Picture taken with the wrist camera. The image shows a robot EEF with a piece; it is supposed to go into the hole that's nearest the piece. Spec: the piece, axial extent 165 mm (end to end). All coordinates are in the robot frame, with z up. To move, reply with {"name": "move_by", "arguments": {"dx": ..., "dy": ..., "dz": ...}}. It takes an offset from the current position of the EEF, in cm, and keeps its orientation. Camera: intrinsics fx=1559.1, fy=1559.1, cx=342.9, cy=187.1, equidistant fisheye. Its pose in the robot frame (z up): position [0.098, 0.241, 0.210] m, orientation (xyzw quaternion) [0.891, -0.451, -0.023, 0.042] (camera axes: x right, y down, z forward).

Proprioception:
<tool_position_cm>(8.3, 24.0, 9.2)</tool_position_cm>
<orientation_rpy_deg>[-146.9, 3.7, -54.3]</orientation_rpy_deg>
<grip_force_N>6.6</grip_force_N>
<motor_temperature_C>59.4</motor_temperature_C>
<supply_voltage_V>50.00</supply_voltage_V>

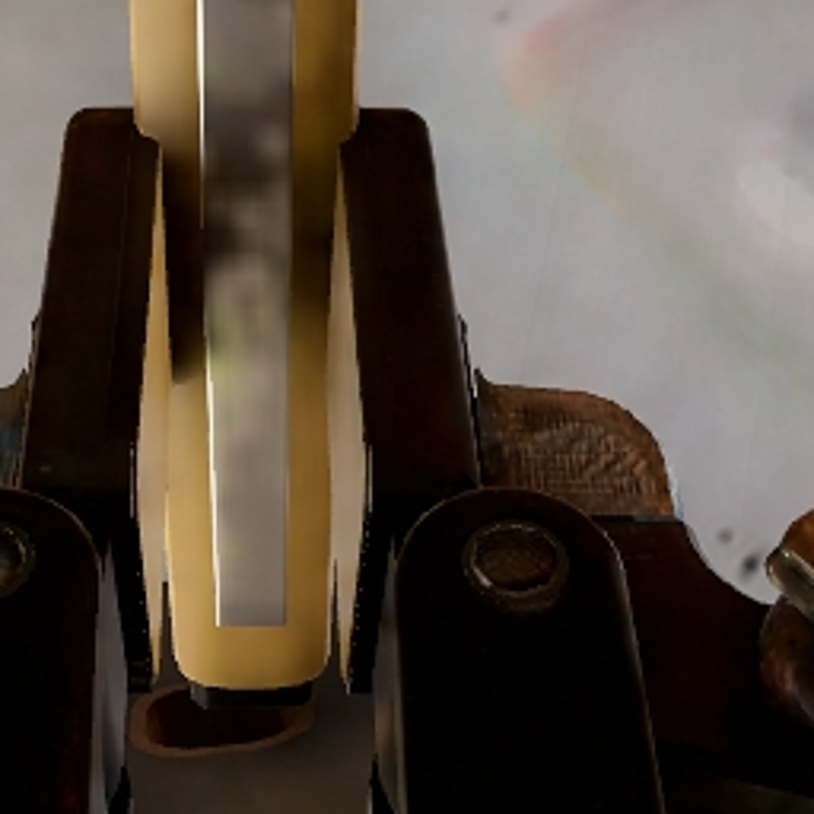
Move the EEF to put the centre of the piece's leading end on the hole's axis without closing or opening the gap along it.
{"name": "move_by", "arguments": {"dx": -0.3, "dy": 0.3, "dz": -0.1}}
